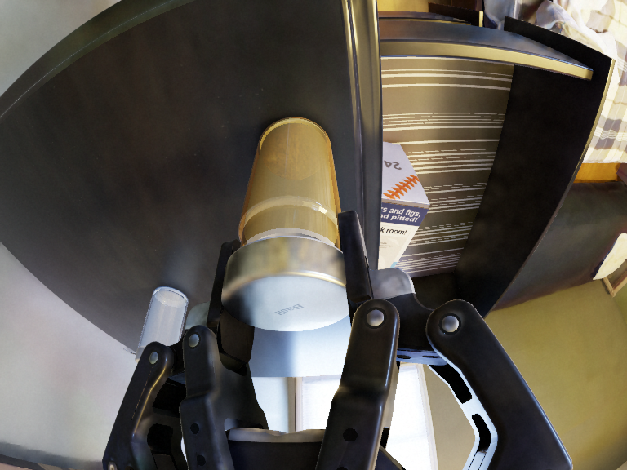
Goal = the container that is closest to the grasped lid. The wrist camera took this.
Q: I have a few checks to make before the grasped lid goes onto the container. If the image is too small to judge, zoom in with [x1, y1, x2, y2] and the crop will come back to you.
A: [240, 150, 470, 380]
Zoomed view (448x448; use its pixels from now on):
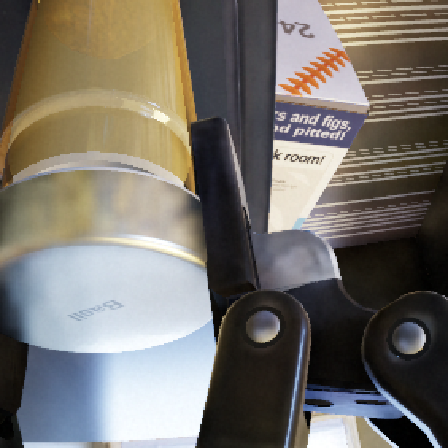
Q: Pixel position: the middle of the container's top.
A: (98, 176)
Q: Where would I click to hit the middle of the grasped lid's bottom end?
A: (95, 243)
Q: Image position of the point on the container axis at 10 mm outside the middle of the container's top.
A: (97, 215)
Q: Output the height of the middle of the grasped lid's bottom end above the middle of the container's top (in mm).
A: 19
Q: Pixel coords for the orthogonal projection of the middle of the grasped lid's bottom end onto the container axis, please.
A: (96, 254)
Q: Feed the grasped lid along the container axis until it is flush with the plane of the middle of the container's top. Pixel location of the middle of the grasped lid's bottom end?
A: (97, 164)
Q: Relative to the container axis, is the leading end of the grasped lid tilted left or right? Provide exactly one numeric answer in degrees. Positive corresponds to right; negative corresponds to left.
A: -1
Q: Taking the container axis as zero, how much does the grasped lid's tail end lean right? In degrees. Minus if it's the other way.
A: 1
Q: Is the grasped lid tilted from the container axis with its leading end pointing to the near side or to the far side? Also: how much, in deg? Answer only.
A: 2 degrees to the near side
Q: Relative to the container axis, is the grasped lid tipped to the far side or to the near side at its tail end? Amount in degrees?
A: 2 degrees to the far side
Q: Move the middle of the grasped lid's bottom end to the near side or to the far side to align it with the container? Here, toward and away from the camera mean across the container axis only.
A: far side
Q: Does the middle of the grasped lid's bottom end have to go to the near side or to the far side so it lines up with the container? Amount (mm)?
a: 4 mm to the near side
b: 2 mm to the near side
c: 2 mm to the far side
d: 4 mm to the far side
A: d
